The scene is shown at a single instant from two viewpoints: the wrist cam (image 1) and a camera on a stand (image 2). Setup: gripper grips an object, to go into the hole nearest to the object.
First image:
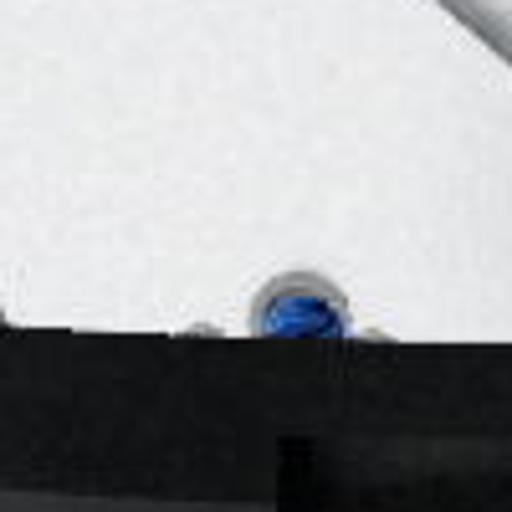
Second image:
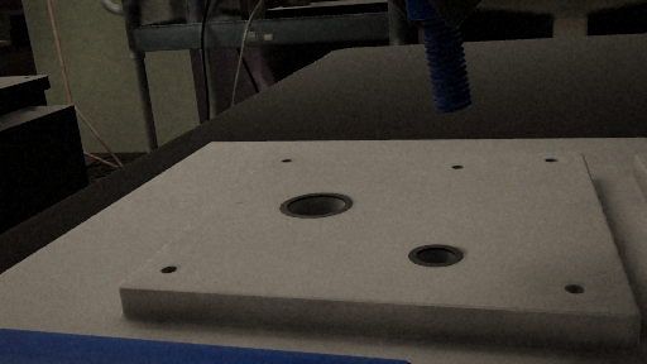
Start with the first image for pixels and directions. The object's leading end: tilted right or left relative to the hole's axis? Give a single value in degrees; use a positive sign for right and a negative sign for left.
3
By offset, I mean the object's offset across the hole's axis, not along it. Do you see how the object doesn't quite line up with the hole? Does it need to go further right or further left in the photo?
It needs to go further left.
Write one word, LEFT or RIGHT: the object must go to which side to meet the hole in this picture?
LEFT
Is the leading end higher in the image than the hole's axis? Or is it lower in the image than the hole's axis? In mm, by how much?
5.0 mm higher
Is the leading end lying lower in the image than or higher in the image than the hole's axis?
Higher
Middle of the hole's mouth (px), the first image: (299, 321)
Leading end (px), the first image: (304, 332)
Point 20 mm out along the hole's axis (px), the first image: (295, 353)
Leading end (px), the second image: (453, 107)
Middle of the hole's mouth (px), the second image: (435, 255)
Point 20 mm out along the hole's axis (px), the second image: (433, 172)
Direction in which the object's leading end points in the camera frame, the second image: [0.21, 0.93, 0.31]
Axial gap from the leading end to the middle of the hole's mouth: 34.0 mm
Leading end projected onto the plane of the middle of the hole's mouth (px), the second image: (456, 251)
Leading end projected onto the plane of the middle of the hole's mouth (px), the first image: (309, 281)
